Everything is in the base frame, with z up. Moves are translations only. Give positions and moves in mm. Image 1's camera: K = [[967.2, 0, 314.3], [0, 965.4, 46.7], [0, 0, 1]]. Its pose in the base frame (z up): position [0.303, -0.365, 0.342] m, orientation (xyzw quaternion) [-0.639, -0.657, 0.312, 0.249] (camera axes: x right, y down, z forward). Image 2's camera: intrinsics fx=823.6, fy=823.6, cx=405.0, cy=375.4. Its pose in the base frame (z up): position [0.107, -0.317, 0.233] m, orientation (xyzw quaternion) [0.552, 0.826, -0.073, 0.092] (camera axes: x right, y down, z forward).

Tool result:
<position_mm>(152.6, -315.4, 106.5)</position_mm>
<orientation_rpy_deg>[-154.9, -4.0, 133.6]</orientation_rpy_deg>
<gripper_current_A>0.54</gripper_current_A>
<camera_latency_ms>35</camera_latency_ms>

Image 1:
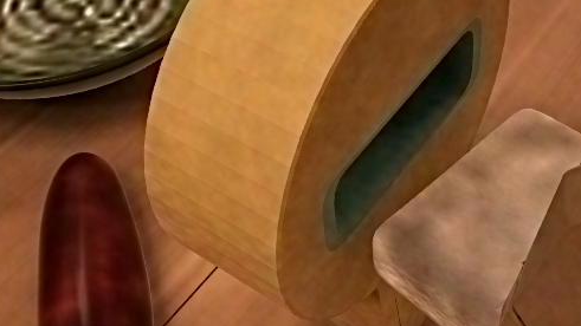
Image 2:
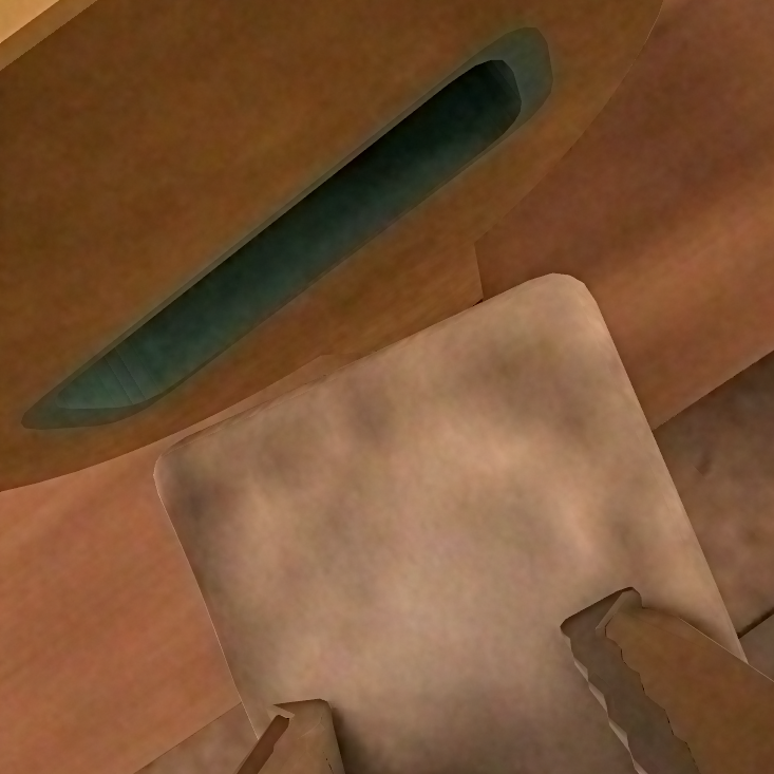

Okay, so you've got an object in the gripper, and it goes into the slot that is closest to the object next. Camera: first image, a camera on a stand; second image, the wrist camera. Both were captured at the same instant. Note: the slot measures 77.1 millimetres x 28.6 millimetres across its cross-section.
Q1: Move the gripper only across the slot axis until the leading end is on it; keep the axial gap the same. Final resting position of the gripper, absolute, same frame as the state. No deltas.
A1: (150.2, -313.9, 117.0)
